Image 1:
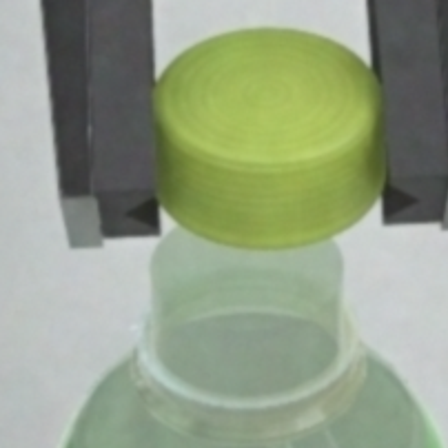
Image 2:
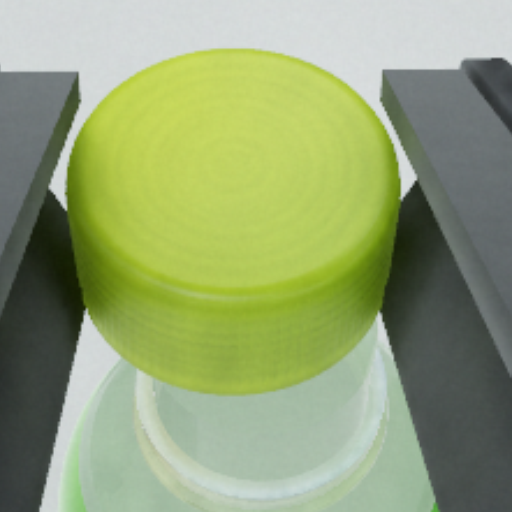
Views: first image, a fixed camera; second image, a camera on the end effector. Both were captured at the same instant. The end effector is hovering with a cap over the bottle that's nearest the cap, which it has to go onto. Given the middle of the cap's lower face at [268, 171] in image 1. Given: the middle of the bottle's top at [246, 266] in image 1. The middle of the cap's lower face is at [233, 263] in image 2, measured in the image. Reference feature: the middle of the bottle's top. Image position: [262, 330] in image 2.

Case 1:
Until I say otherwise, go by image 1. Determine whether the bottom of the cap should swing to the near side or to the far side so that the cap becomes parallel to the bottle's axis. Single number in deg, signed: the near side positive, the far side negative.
3
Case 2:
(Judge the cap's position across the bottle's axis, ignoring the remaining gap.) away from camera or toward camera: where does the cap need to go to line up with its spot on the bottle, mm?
toward camera, 1.8 mm
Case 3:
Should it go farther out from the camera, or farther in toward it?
Farther in toward the camera, 1.8 mm.
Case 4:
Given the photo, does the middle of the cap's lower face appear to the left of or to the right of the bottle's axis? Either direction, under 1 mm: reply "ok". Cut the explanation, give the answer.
Right
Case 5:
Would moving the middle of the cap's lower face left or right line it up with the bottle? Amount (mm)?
Left, 3.0 mm
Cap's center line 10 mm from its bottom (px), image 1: [267, 111]
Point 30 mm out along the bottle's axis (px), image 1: [243, 79]
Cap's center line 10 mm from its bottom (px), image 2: [233, 189]
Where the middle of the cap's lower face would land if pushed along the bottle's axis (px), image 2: [234, 344]
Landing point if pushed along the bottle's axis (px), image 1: [269, 257]
